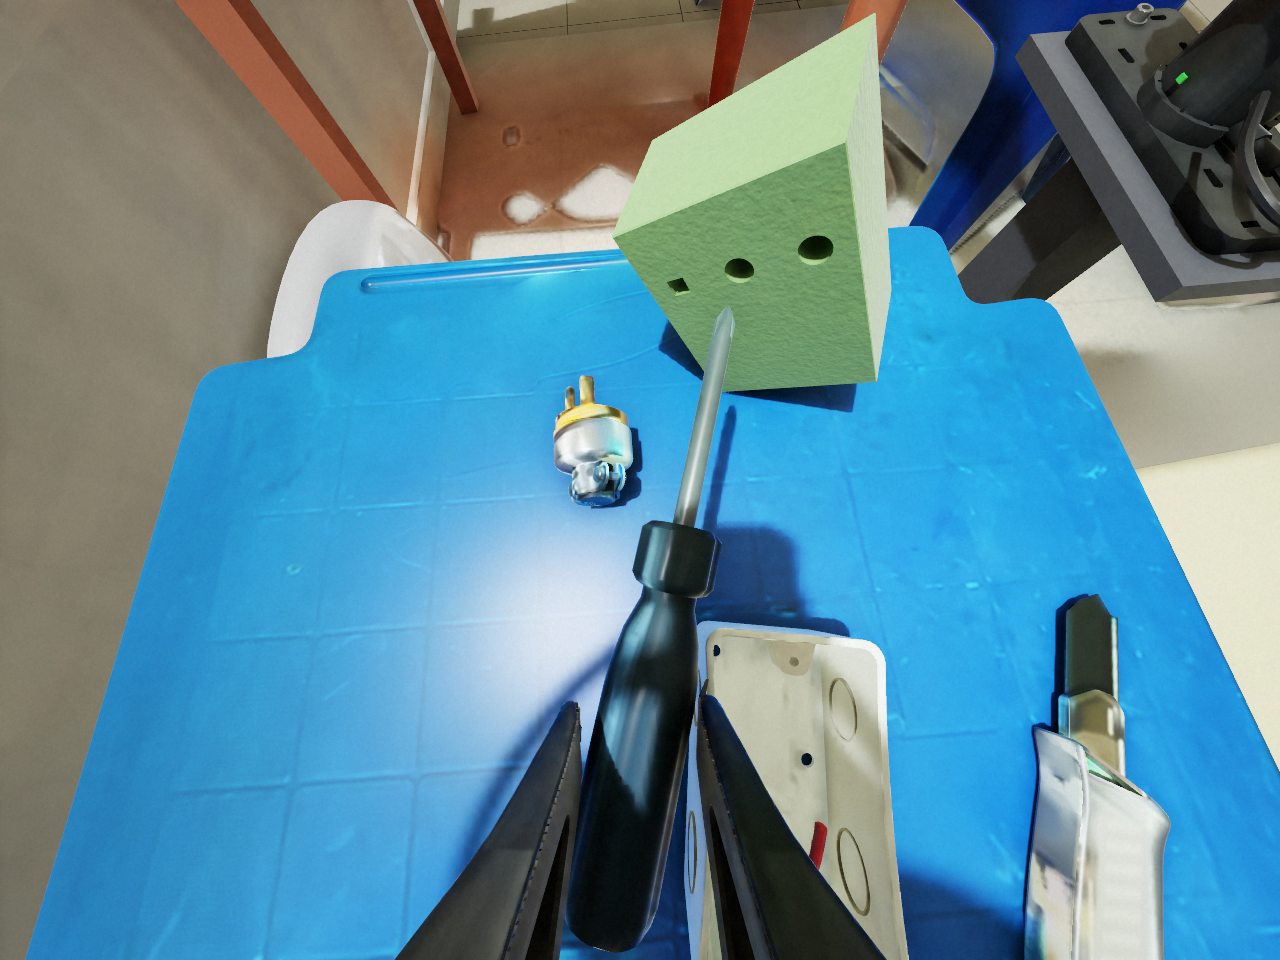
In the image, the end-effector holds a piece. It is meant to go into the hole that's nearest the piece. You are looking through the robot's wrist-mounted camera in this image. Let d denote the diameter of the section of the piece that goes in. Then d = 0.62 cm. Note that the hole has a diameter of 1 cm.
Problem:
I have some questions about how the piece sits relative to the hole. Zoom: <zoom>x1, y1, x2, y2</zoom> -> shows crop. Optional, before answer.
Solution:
<zoom>590, 150, 840, 400</zoom>
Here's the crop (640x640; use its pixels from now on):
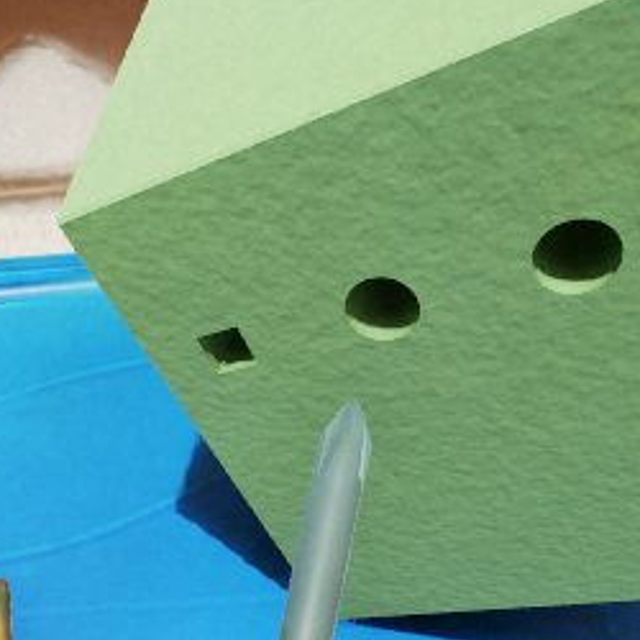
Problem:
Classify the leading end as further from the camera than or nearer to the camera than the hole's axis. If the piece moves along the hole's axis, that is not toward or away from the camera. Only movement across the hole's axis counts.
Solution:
Nearer
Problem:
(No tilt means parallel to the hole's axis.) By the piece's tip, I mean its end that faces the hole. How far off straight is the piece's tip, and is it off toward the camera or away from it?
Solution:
5°, toward the camera
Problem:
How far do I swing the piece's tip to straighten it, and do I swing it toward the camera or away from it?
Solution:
5°, away from the camera
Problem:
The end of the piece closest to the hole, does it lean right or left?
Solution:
It leans left.
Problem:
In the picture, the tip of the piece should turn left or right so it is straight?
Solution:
right
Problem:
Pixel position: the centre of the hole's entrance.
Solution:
(381, 309)
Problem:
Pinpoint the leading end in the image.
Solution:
(354, 402)
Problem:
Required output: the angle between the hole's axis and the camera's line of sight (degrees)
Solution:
44°
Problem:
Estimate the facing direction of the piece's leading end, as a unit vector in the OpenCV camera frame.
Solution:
[0.22, -0.96, 0.18]
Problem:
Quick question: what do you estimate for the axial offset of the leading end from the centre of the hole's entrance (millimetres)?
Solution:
21.8 mm
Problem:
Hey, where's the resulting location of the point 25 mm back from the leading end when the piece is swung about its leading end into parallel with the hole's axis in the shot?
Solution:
(301, 579)
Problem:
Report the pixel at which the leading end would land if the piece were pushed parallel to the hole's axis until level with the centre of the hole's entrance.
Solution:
(395, 263)
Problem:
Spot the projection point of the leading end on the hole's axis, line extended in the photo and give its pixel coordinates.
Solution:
(341, 443)
